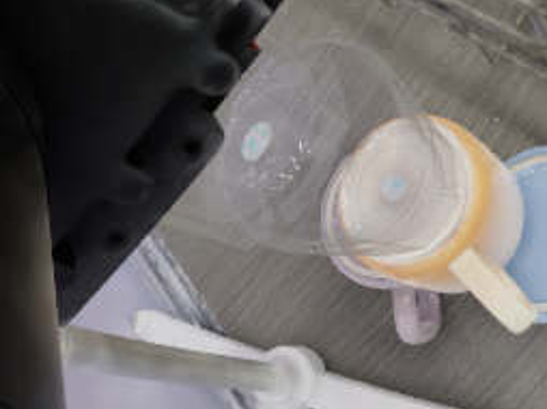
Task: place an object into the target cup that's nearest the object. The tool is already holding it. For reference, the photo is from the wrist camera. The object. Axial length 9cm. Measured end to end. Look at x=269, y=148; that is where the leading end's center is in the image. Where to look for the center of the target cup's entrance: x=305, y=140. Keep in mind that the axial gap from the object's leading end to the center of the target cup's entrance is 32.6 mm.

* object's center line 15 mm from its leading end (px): x=234, y=128
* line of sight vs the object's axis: 54°
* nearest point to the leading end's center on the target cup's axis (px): x=254, y=113
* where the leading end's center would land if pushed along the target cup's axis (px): x=320, y=172
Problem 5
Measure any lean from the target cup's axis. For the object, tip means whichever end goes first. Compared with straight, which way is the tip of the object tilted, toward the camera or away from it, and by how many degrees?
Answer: Toward the camera, 15°
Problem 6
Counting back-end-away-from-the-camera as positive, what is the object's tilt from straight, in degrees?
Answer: 15 degrees
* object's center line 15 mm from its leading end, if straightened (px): x=240, y=134
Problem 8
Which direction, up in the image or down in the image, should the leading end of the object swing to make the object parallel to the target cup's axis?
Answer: up
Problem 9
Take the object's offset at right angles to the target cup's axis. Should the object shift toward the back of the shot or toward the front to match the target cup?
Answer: Toward the back
